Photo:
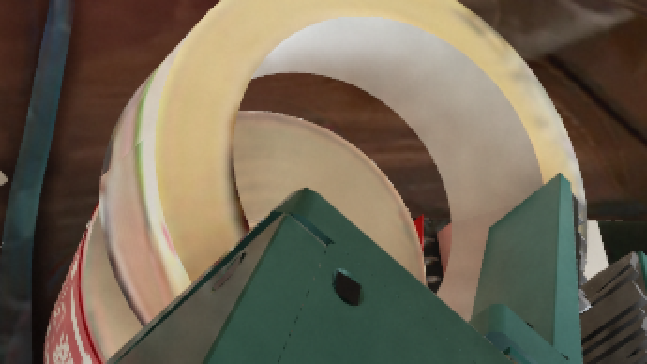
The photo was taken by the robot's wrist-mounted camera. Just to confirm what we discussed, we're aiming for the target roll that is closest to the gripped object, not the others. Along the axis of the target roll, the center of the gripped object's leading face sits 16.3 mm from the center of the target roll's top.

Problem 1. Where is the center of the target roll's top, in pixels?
[273, 265]

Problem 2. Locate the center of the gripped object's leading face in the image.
[326, 207]

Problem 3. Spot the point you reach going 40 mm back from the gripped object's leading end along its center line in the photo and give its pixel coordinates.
[410, 164]

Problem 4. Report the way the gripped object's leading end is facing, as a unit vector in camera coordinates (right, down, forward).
[-0.61, 0.35, 0.71]

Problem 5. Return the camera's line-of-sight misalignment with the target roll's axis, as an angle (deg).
22 degrees

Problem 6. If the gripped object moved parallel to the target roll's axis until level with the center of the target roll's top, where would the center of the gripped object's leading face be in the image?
[306, 225]

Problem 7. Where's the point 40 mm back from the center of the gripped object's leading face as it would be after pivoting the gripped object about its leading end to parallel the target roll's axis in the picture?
[387, 150]

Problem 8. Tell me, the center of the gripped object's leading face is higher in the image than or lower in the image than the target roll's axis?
higher

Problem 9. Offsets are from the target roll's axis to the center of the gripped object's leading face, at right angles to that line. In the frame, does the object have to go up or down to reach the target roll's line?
It has to go down in the frame.

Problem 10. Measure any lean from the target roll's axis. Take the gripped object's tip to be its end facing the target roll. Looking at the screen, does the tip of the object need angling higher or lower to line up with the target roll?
Lower

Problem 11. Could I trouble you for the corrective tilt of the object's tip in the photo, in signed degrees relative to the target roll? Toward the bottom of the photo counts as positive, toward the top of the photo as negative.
+3°

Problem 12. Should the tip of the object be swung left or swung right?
It should be swung right.

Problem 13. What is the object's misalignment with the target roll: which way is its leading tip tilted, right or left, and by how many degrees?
Left, 9 degrees
